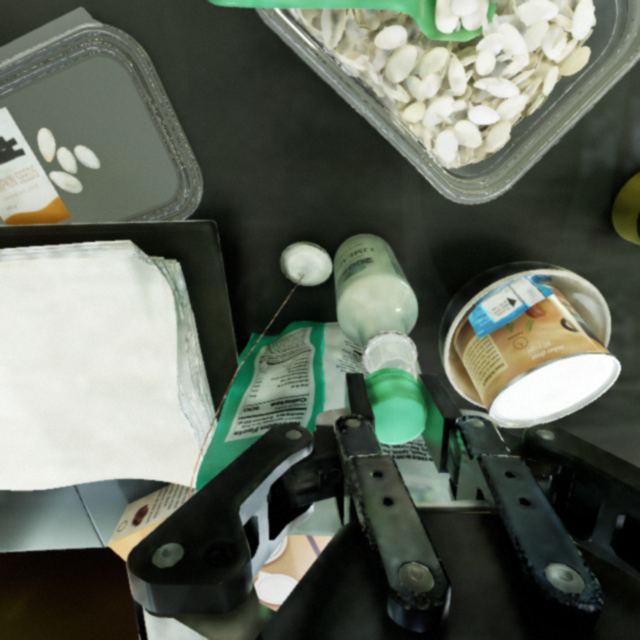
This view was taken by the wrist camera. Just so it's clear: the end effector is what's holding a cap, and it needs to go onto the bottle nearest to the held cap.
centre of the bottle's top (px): (394,375)
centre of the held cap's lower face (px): (388,392)
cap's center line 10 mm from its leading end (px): (392,407)
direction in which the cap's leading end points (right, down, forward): [-0.01, -0.47, 0.88]
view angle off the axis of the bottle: 35 deg
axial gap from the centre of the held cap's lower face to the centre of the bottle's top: 13.6 mm
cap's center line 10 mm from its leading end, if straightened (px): (392,407)
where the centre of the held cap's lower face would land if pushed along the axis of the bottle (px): (384,373)

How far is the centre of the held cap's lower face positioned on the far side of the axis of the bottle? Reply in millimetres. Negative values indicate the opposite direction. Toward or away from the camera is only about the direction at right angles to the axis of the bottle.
-2.4

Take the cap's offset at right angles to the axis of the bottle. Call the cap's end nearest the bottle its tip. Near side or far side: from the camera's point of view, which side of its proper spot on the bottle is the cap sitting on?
Near side
